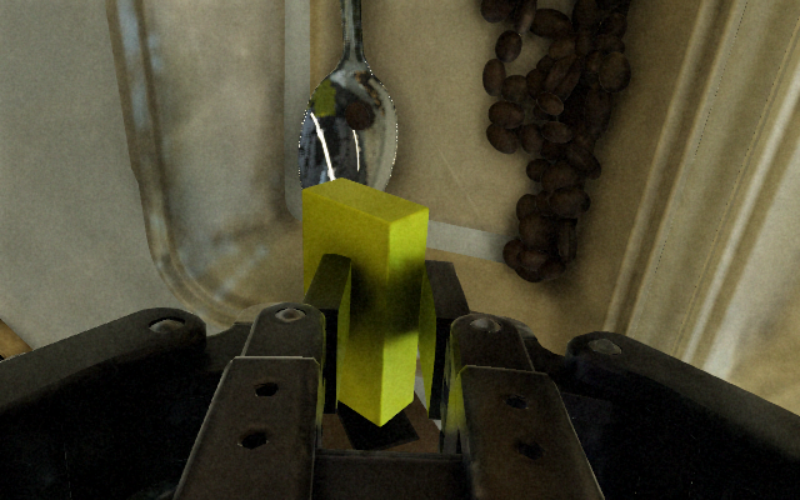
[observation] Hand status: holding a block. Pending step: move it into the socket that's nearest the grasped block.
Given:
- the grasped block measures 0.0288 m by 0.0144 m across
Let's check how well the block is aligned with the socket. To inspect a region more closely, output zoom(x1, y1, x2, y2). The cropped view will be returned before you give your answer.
zoom(80, 60, 520, 500)
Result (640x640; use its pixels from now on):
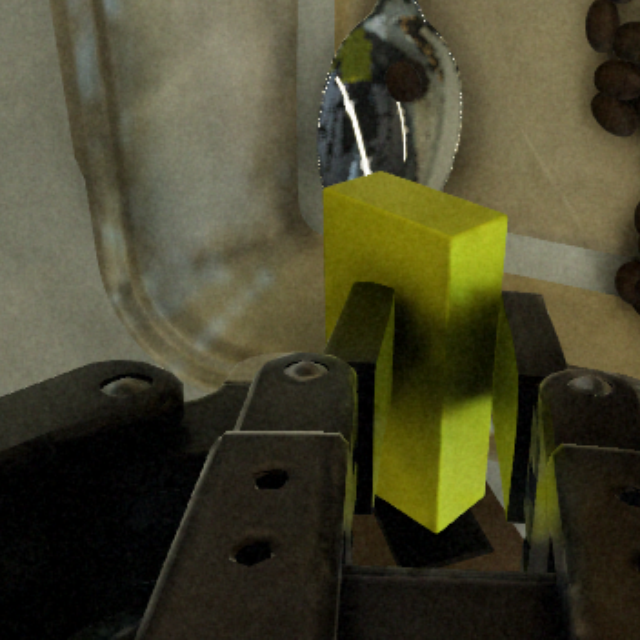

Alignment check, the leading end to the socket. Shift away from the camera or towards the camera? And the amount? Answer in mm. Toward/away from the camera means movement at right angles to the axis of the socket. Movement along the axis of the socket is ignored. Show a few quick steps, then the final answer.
Leading end at (405, 480), socket at (419, 505)
Gap along the axis ≈ 20.1 mm
Pushed straight in, it lands at (403, 555)
Its miss has a component of 49.9 px towards the camera
Scale that way ≈ 3.44 px/mm
Offset = 49.9 / 3.44 = 14.5 mm
=> 14.5 mm away

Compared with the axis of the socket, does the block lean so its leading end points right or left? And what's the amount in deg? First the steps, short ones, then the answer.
Leading end at (405, 480)
50 mm back along its center line: (412, 246)
If it were straight, that would be at (410, 249)
The difference has a component of 1.7 px right
At about 5.99 px/mm, that's 1.7 / 5.99 = 0.3 mm
Its back end leans asin(0.3 / 50) = 0° that way
=> 0°

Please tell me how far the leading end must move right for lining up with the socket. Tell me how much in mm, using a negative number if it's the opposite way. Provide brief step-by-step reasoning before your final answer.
Leading end at (405, 480), socket at (419, 505)
Gap along the axis ≈ 20.1 mm
Pushed straight in, it lands at (403, 555)
Its miss has a component of 14.5 px left
Scale that way ≈ 4.66 px/mm
Offset = 14.5 / 4.66 = 3.1 mm
=> 3.1

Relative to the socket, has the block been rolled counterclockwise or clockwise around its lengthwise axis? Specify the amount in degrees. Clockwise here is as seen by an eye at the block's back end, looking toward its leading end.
28° counterclockwise

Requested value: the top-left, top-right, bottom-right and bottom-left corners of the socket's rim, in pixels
(357, 468), (431, 450), (488, 547), (404, 572)

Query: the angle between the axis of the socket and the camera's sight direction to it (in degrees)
47

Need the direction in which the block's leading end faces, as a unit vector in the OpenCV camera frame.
[-0.06, 0.90, 0.44]

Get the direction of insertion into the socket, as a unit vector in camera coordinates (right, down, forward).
[-0.05, 0.89, 0.46]

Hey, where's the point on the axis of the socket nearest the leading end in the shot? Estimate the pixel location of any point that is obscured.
(421, 433)

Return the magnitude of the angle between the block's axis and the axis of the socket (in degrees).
1
